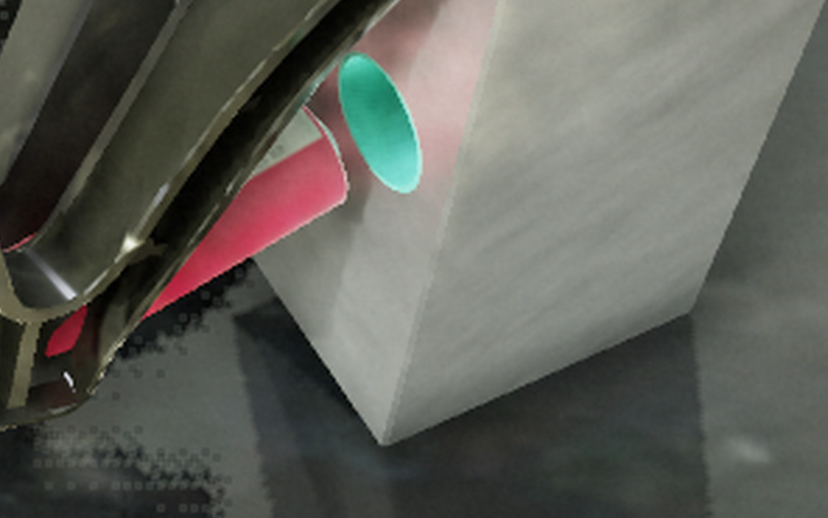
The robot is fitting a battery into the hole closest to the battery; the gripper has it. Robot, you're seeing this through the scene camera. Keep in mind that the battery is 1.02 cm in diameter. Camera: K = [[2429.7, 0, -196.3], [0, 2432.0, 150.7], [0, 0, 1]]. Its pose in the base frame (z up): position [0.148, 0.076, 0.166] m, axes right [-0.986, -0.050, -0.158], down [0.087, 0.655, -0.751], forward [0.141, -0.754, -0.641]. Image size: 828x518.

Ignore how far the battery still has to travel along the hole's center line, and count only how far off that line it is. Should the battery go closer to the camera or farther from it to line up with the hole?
Closer
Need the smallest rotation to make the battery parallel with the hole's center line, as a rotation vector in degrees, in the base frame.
[4, -9, -1]
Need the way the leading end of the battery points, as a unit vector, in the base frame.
[-0.88, -0.43, 0.17]
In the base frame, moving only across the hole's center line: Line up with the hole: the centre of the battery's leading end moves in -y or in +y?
+y
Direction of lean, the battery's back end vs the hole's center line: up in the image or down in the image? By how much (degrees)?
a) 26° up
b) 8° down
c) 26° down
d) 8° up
b
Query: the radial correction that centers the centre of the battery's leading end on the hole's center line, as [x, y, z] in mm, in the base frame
[-2.1, 4.4, 4.3]
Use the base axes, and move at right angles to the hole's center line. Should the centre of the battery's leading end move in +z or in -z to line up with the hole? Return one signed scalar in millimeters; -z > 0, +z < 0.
-4.3
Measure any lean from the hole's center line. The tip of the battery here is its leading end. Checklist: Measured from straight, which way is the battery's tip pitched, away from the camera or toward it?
The tip is pitched 7° toward the camera.
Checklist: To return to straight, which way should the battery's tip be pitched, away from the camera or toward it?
The tip should be pitched 7° away from the camera.
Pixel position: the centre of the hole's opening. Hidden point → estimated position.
(378, 122)
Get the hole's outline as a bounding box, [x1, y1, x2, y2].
[341, 57, 417, 186]
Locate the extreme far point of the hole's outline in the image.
(352, 132)
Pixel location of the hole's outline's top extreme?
(350, 58)
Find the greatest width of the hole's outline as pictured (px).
139 px
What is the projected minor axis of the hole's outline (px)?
58 px
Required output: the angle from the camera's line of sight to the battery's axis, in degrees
74°
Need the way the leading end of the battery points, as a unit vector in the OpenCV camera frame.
[0.87, -0.49, 0.09]
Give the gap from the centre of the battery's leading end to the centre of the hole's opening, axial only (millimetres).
1.8 mm
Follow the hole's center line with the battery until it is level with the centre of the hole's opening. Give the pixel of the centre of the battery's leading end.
(346, 129)
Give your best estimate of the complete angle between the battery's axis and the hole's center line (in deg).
10°
